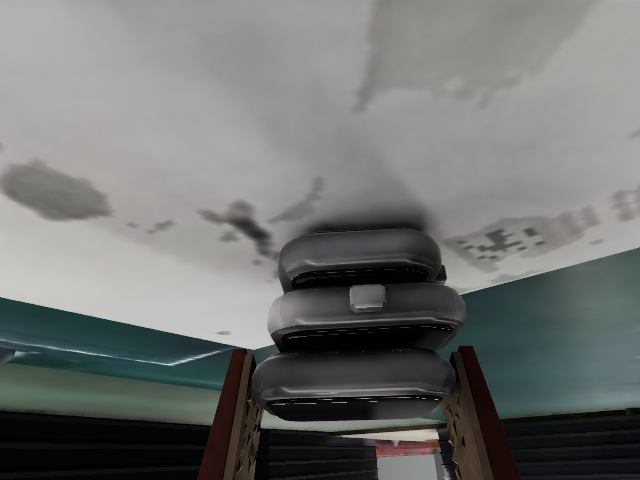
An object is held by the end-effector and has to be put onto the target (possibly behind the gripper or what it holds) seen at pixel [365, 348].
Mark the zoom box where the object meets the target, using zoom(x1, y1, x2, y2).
zoom(150, 120, 510, 480)
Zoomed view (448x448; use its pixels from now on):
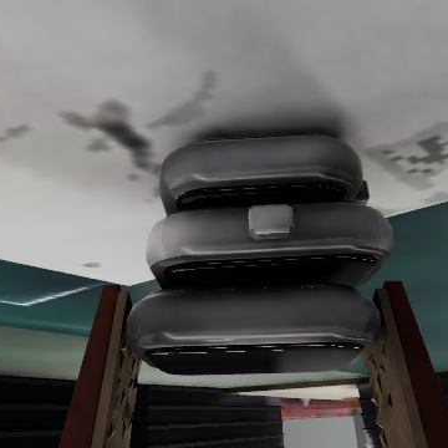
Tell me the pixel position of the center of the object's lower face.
(249,298)
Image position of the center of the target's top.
(267,284)
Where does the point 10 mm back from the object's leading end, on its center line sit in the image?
(252,344)
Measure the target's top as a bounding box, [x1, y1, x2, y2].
[156, 256, 389, 305]
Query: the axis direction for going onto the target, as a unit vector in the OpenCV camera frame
[-0.04, -0.89, 0.46]
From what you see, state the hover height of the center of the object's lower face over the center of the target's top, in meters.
0.0018 m
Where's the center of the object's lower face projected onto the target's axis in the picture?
(268,292)
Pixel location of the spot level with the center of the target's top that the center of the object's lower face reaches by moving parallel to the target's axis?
(249,290)
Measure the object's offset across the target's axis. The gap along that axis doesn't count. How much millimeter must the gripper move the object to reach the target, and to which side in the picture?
4.2 mm to the right
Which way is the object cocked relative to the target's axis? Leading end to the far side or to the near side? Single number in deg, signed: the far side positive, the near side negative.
2
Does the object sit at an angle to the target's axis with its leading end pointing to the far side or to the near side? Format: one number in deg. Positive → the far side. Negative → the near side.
2
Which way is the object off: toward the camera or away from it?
Away from the camera, 4.8 mm.
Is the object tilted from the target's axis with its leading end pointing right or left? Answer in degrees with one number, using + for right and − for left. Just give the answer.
1
